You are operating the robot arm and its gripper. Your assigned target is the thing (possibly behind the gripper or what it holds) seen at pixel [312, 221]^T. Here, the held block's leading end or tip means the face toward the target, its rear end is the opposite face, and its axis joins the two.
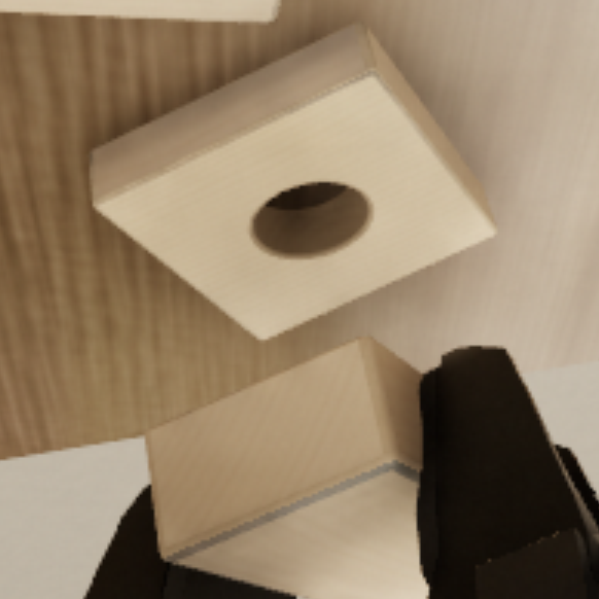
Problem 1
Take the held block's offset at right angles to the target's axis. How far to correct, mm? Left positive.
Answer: 0.8 mm
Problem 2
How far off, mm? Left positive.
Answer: -0.8 mm
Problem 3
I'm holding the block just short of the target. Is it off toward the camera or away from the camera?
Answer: It's off away from the camera.
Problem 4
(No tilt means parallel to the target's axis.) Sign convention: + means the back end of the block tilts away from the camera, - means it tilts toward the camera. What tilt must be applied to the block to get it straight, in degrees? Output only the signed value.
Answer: -5
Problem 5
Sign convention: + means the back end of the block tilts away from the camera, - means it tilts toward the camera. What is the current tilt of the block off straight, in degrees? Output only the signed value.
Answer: +5
